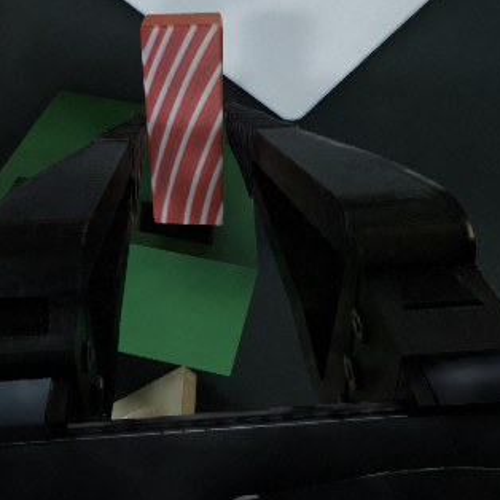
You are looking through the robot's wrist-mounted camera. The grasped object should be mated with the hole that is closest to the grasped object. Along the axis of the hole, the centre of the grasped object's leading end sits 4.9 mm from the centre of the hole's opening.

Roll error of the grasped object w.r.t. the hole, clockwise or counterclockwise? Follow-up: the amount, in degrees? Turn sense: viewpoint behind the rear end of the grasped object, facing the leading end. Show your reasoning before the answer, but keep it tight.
Across its leading end, its midline runs from (155, 212) to (223, 214)
Matched to the hole, that would run from (155, 211) to (223, 215)
So it's rolled about 2° counterclockwise
=> Counterclockwise, 2 deg

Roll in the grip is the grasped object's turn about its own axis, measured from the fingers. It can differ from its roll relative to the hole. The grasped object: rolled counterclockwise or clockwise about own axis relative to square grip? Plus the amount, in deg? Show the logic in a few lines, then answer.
Across its leading end, its midline runs from (155, 212) to (223, 214)
Square in the fingers, that would run from (155, 215) to (222, 211)
So it's rolled about 7° clockwise
=> Clockwise, 7 deg

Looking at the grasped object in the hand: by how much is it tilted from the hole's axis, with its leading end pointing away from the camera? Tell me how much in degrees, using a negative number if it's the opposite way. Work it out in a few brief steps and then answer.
If it were straight, the grasped object would be seen about 45° from end-on
It's seen about 46° from end-on
Its rear end leans 46 - 45 = 1° away from the camera, so its leading end points toward the camera
=> -1

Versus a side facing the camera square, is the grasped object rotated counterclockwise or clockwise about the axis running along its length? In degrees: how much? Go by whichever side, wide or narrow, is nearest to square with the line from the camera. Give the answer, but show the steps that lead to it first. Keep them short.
Across its leading end, its midline runs from (155, 212) to (223, 214)
Square to the camera, that would run from (155, 214) to (222, 212)
So it's rolled about 4° clockwise
=> Clockwise, 4 deg

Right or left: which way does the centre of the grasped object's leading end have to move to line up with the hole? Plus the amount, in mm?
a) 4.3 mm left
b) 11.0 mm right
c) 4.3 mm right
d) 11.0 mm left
a

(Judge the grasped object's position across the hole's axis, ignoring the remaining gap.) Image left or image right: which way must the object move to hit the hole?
Image left
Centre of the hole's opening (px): (175, 221)
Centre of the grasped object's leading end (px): (189, 213)
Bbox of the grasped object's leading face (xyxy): [153, 201, 223, 226]
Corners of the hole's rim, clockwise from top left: (142, 200), (213, 214), (212, 245), (134, 230)
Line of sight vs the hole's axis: 44 deg
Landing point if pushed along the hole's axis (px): (187, 223)
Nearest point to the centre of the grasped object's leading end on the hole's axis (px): (177, 211)
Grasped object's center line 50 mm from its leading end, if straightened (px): (209, 93)
